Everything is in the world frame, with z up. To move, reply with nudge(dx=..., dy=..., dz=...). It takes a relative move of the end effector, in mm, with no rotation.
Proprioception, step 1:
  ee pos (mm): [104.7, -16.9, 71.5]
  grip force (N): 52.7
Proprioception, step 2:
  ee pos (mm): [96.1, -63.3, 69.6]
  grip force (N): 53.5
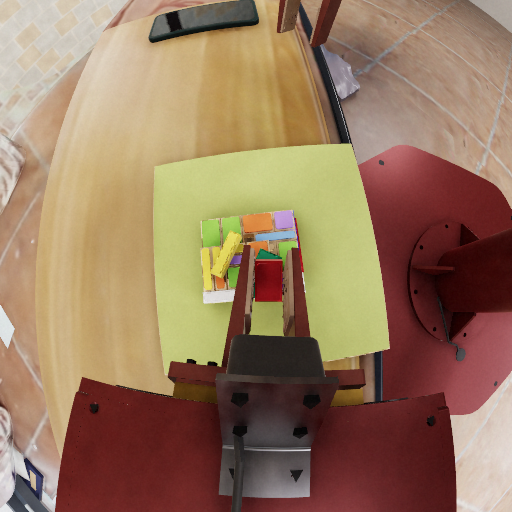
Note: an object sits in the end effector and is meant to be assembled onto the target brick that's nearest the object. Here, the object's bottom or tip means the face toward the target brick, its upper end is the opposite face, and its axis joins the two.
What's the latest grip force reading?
53.5 N
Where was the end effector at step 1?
[104.7, -16.9, 71.5]
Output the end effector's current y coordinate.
-63.3 mm
